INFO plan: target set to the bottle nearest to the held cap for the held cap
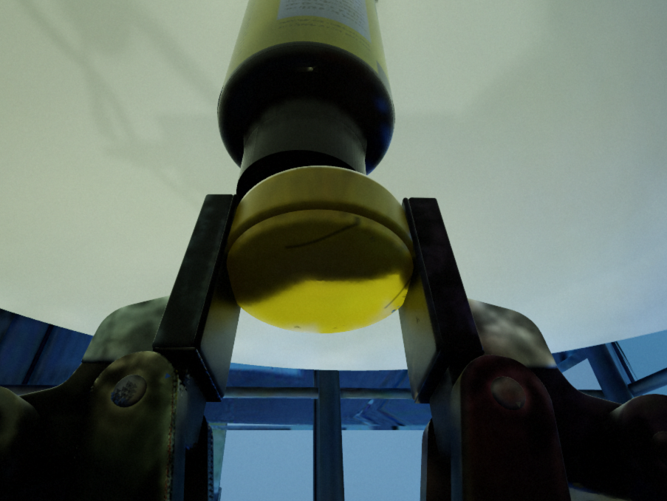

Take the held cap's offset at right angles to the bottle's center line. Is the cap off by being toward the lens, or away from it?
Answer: Away from the lens, 2.4 mm.
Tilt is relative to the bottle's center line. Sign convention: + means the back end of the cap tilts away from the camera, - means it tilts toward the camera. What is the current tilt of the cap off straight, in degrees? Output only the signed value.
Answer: -7
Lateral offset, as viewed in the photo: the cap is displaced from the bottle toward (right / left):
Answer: Right
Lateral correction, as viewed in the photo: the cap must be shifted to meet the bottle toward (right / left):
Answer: Left
